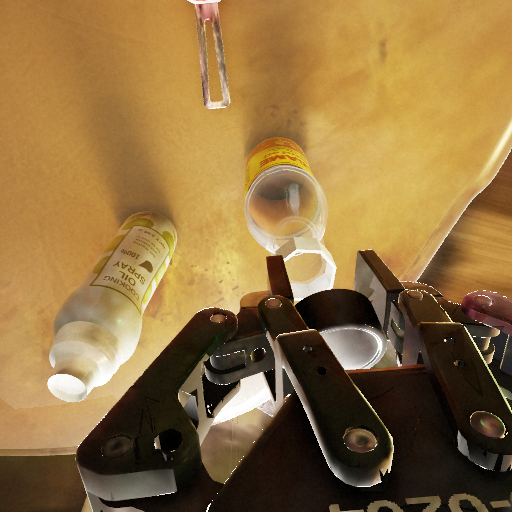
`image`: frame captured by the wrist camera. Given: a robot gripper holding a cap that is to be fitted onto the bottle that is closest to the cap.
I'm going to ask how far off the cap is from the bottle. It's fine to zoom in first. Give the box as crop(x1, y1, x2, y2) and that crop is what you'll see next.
crop(200, 220, 390, 410)
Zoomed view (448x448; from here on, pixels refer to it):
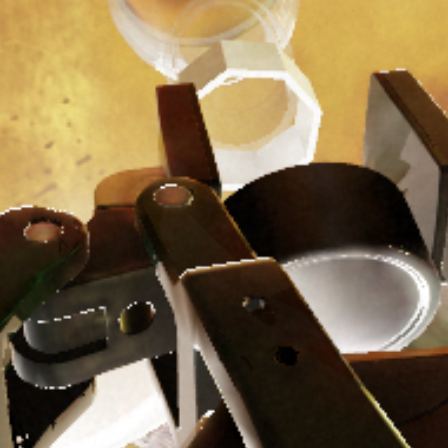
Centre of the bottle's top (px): (248, 132)
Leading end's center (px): (303, 231)
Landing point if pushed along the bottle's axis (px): (270, 124)
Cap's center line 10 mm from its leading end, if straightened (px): (315, 269)
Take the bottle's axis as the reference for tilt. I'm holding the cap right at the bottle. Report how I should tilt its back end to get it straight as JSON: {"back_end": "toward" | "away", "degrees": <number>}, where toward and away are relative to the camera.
{"back_end": "toward", "degrees": 15}
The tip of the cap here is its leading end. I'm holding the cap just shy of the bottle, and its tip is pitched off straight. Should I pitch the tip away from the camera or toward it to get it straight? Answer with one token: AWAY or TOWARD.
AWAY
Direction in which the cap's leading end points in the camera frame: [-0.08, -0.66, 0.74]
